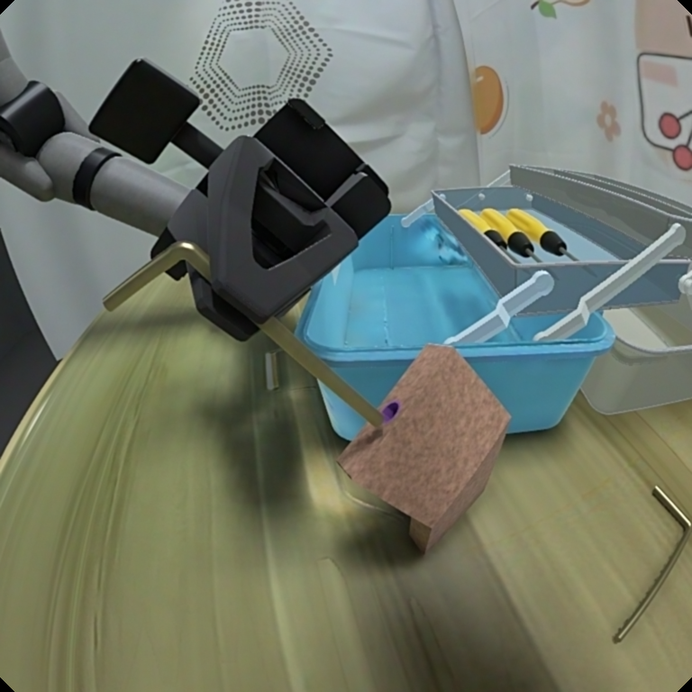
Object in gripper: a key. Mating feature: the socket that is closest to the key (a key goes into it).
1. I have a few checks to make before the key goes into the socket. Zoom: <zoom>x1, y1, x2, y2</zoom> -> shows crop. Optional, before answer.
<zoom>280, 340, 420, 480</zoom>
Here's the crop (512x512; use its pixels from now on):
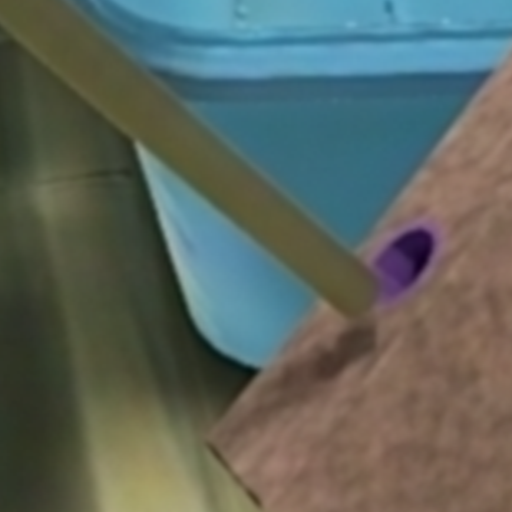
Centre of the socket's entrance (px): (401, 263)
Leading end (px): (362, 296)
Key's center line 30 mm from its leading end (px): (83, 60)
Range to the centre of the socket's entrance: 10.3 cm
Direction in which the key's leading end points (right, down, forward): [0.69, 0.64, 0.33]
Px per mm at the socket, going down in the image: 11.8
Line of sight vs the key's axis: 58°
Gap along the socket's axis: 3.6 mm
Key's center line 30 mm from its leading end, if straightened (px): (80, 61)
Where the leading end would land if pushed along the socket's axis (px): (391, 320)
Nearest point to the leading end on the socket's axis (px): (372, 239)
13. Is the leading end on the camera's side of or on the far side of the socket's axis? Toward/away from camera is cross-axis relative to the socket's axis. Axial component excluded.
Camera's side
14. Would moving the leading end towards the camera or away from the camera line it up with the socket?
Away
